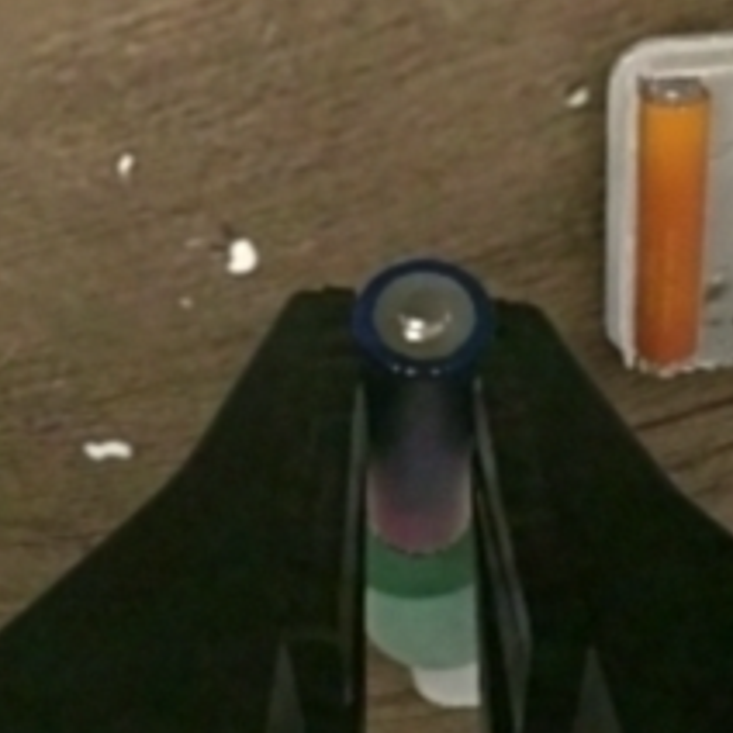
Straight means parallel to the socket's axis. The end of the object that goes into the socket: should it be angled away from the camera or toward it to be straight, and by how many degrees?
Toward the camera, 3°
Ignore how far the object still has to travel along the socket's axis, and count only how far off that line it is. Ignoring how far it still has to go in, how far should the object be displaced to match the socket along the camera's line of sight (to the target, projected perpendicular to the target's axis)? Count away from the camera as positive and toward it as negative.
+7.4 mm
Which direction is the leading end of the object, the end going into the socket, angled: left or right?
left
